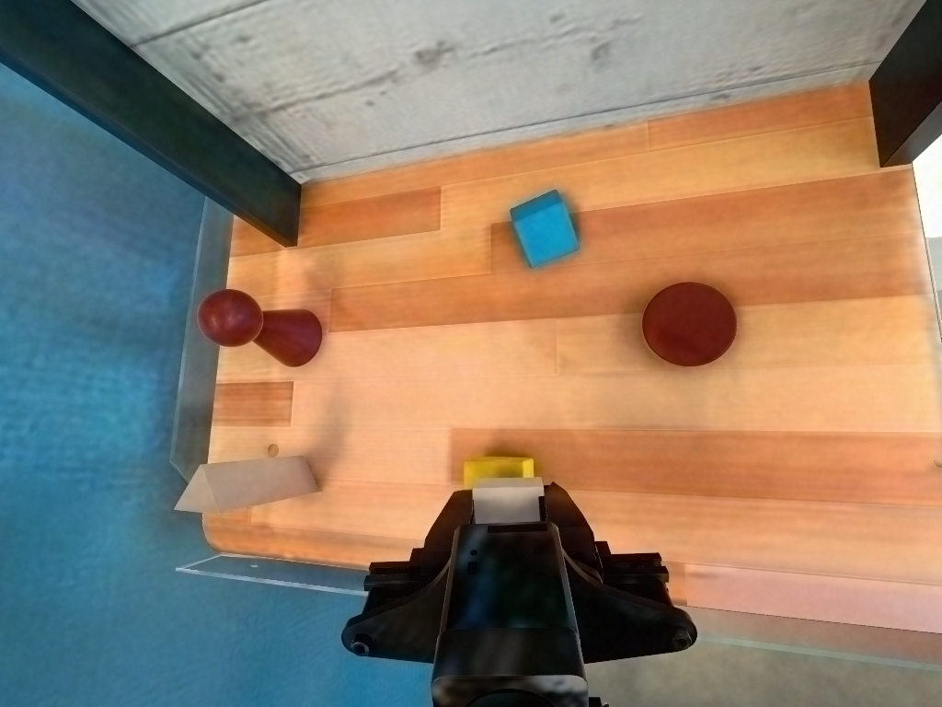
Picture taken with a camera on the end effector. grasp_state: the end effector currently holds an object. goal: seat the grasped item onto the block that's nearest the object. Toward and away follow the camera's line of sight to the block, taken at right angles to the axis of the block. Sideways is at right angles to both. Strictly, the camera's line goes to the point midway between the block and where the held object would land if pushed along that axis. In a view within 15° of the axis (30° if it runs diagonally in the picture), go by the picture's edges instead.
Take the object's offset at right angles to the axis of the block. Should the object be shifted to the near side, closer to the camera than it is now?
No
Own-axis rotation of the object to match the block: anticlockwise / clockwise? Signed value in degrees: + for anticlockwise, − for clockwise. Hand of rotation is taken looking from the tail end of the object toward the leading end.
-1.1
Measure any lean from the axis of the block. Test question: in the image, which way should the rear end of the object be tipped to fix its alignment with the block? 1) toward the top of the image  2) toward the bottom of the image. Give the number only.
1
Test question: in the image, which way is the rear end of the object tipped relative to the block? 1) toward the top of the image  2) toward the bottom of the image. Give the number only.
2
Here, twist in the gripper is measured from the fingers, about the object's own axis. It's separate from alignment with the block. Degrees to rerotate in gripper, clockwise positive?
-1.6°
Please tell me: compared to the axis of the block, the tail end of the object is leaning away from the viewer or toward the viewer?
toward
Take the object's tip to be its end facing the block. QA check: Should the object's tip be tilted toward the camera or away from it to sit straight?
The tip should be tilted 5.8° toward the camera.
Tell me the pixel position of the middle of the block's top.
(492, 492)
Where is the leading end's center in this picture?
(509, 511)
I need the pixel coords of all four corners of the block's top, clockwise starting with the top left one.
(462, 459), (523, 460), (524, 528), (461, 523)
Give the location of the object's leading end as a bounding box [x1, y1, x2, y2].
[474, 476, 543, 544]
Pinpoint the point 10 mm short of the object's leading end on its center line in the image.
(509, 519)
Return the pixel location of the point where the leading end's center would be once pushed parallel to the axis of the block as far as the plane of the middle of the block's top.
(514, 506)
